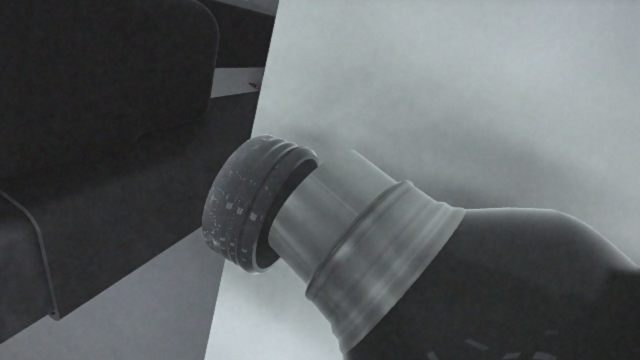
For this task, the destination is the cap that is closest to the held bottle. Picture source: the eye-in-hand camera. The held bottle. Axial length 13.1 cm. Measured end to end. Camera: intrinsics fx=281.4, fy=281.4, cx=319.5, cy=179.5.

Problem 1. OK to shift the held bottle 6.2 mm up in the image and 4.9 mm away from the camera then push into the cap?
Not yet. That move goes the wrong way. Swing the held bottle's rear end 17° up in the image and 5° away from the camera, pivoting on its leading end. Move the held bottle 6.2 mm down in the image and 4.9 mm away from the camera. Then guide it straight in.
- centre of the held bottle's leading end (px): (317, 201)
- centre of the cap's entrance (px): (290, 213)
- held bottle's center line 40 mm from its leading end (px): (445, 317)
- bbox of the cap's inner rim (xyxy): [255, 158, 318, 268]
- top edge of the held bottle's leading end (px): (358, 154)
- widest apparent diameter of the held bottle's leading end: 127 px
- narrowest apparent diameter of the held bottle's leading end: 40 px
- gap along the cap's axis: 6.8 mm
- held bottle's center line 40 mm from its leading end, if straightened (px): (469, 270)
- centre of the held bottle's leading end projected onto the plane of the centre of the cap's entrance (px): (295, 191)
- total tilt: 18°
